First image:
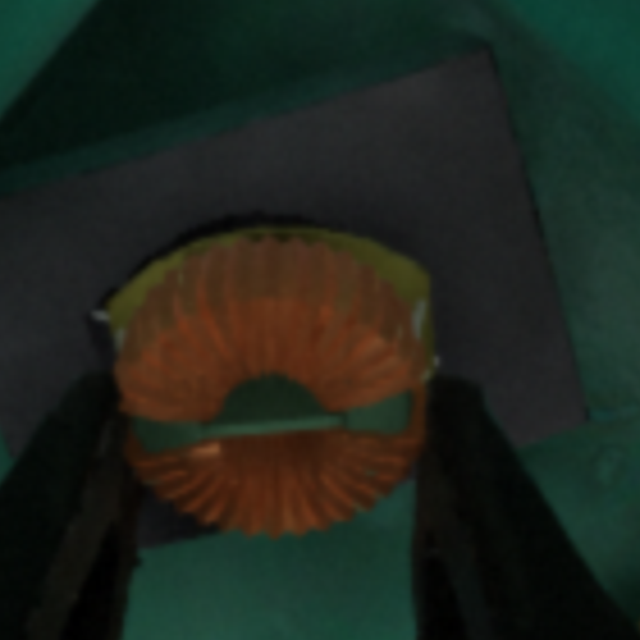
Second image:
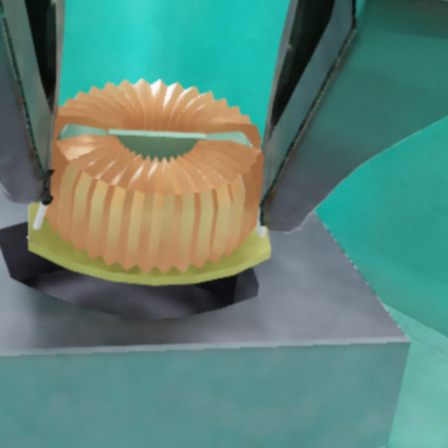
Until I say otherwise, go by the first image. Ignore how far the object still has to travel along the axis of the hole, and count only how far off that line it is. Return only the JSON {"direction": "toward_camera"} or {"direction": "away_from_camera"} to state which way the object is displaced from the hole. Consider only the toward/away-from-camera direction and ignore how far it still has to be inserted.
{"direction": "toward_camera"}
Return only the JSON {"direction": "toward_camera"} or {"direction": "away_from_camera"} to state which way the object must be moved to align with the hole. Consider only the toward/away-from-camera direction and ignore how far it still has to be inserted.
{"direction": "away_from_camera"}
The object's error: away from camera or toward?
Toward the camera.
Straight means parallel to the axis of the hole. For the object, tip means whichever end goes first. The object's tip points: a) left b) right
b
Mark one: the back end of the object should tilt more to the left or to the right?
right
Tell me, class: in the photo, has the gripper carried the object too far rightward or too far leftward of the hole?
It has carried it too far rightward.
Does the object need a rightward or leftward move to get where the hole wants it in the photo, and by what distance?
Leftward, 1.0 mm
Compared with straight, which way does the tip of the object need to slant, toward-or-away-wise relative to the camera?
Away from the camera
